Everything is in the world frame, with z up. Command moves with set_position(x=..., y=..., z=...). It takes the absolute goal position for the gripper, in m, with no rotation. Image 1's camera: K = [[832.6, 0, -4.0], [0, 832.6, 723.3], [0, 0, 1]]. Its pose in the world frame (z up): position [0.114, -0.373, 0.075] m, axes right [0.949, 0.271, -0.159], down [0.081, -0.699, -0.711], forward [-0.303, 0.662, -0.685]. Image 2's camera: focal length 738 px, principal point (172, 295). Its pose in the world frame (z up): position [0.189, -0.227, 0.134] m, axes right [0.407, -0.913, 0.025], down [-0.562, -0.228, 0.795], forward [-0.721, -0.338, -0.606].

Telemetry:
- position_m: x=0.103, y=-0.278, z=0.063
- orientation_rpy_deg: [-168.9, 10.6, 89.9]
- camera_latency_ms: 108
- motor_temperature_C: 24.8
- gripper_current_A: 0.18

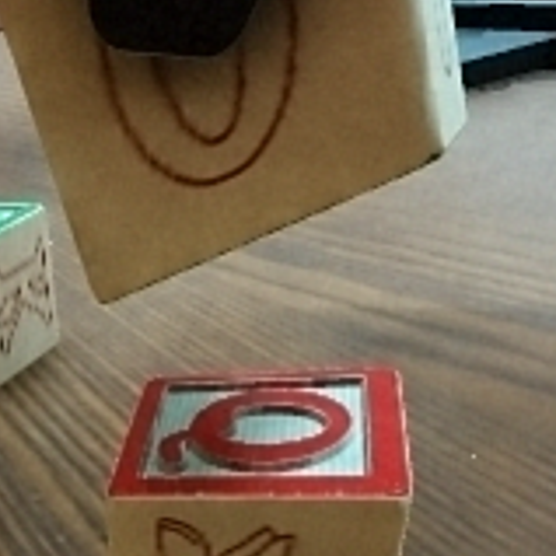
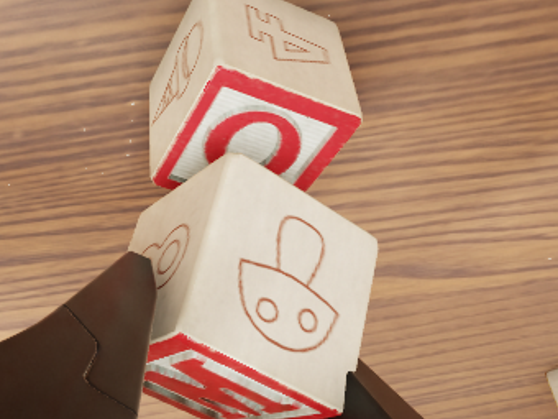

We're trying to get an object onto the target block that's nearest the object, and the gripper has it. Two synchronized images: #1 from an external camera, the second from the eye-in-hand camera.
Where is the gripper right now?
x=0.103, y=-0.278, z=0.063

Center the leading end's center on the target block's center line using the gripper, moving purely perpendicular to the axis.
set_position(x=0.102, y=-0.280, z=0.063)

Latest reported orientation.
[-168.9, 10.6, 89.9]
